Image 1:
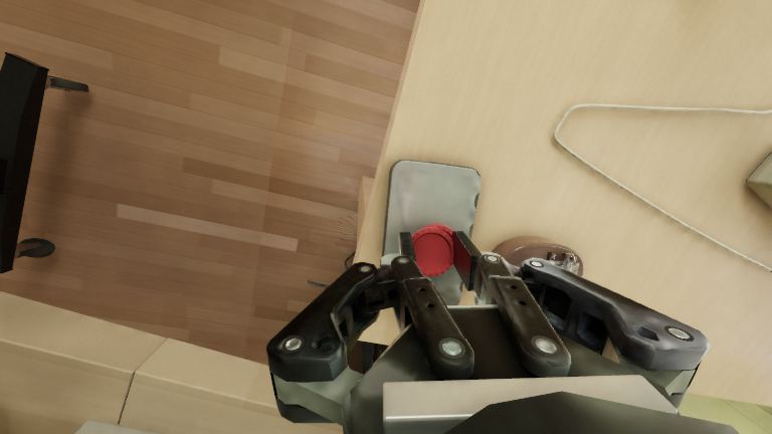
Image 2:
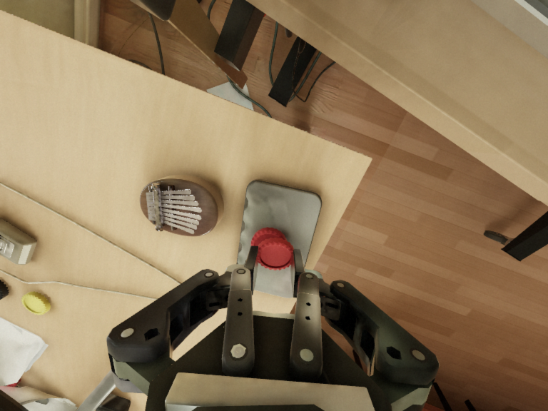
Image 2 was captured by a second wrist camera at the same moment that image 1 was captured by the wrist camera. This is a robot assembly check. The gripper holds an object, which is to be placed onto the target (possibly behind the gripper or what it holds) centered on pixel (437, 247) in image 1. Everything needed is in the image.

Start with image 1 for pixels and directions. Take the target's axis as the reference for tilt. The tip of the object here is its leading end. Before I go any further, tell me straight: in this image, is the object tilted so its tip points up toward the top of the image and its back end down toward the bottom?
No
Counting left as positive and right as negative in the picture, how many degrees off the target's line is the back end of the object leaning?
5°
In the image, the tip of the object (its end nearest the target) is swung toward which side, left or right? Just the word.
right
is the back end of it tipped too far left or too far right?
left
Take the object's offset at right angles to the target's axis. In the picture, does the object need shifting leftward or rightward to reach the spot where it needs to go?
It needs shifting rightward.
